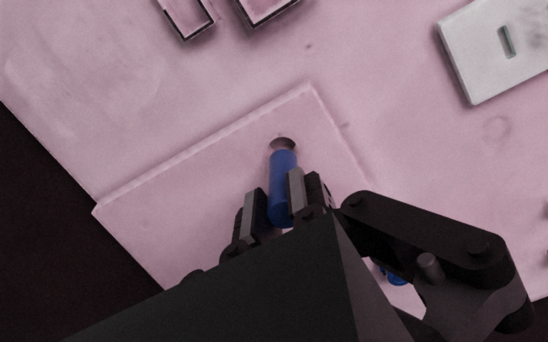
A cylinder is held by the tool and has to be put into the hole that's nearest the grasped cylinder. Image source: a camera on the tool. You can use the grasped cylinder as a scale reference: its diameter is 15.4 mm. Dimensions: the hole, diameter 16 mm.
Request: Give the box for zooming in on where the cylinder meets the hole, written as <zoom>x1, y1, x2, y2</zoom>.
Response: <zoom>230, 130, 330, 230</zoom>
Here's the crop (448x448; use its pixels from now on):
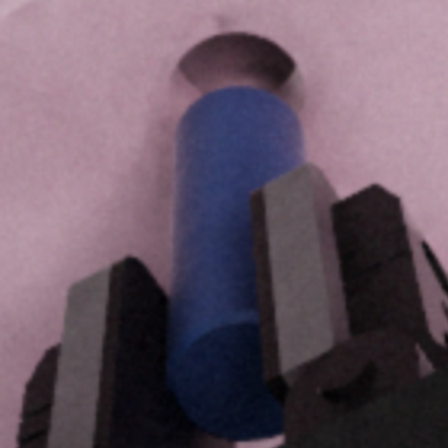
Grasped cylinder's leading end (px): (239, 141)
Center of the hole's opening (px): (236, 94)
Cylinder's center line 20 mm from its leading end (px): (241, 228)
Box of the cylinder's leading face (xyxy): [173, 83, 304, 198]
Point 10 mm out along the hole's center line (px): (236, 132)

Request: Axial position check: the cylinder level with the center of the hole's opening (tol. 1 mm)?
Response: No
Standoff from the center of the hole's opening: 9 mm
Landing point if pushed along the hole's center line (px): (239, 108)

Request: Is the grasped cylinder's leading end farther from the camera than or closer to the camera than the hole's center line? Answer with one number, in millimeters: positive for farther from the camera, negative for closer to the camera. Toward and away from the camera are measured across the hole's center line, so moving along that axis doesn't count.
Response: 2

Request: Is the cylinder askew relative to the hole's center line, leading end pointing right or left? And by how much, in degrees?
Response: 1.3 degrees left

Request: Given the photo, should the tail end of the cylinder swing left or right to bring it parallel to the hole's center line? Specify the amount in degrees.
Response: 1.3 degrees left

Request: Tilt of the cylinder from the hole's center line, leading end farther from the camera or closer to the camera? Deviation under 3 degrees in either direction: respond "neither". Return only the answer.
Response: neither
